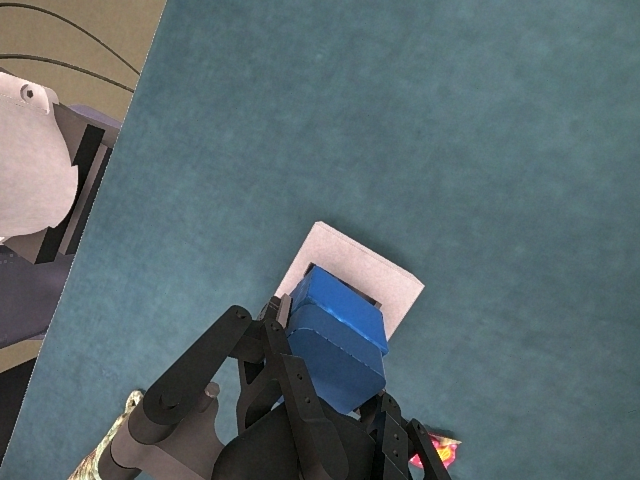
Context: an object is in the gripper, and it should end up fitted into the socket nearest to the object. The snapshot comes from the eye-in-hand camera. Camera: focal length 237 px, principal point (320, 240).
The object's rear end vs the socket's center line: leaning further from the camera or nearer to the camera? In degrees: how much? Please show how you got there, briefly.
If it were straight, the object would be seen about 24° from end-on
It's seen about 40° from end-on
Its rear end leans 40 - 24 = 16° further from the camera, so its leading end points nearer to the camera
Final answer: 16° further
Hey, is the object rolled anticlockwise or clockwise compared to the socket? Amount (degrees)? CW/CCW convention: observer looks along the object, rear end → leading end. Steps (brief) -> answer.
Across its leading end, its midline runs from (291, 292) to (354, 335)
Matched to the socket, that would run from (287, 296) to (358, 331)
So it's rolled about 9° clockwise
Final answer: 9° clockwise
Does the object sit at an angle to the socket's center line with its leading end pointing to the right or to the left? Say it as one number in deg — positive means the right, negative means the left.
-6
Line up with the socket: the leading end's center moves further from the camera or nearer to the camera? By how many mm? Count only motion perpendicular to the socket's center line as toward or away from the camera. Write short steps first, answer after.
Leading end at (323, 314), socket at (325, 316)
Gap along the axis ≈ 15.7 mm
Pushed straight in, it lands at (325, 306)
Its miss has a component of 8.9 px nearer to the camera
Scale that way ≈ 1.13 px/mm
Offset = 8.9 / 1.13 = 7.9 mm
Final answer: 7.9 mm further
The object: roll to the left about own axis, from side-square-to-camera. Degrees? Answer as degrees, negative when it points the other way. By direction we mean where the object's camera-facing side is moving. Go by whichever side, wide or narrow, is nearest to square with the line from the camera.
-31
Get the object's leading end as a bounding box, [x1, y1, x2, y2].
[269, 264, 382, 356]
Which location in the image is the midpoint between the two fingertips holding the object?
(320, 333)
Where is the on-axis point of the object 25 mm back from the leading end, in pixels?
(320, 339)
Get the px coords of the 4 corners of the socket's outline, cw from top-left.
(310, 261), (382, 304), (340, 369), (272, 327)
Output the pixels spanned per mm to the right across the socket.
1.2
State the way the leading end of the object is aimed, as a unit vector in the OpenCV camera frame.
[0.10, -0.38, 0.92]
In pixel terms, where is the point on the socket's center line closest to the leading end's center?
(323, 324)
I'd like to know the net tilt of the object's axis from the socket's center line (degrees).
17
